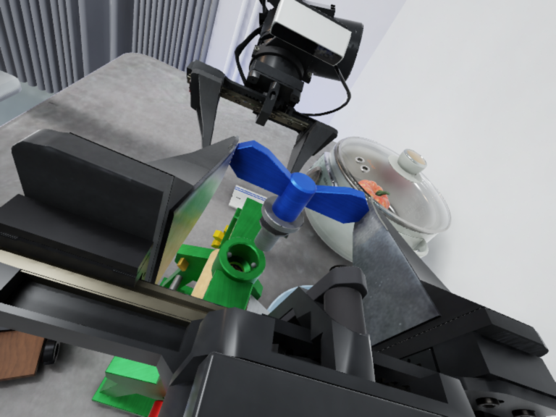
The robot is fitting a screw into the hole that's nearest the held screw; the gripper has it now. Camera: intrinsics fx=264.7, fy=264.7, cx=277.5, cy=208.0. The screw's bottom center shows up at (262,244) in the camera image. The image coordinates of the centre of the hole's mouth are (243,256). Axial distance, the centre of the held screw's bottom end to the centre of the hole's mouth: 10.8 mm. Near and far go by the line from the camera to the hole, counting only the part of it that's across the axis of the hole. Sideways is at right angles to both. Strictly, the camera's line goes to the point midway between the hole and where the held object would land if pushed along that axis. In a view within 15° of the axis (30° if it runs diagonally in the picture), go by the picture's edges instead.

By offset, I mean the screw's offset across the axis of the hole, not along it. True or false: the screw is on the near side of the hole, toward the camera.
False
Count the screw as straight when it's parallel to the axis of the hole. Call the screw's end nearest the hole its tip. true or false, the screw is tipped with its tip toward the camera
true
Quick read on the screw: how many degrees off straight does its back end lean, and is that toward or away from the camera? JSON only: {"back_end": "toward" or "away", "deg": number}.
{"back_end": "away", "deg": 4}
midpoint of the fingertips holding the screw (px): (301,176)
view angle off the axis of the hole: 36 degrees
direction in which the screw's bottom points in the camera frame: [-0.42, 0.67, 0.61]
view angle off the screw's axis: 44 degrees
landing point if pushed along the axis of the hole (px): (256,254)
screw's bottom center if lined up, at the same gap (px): (249,247)
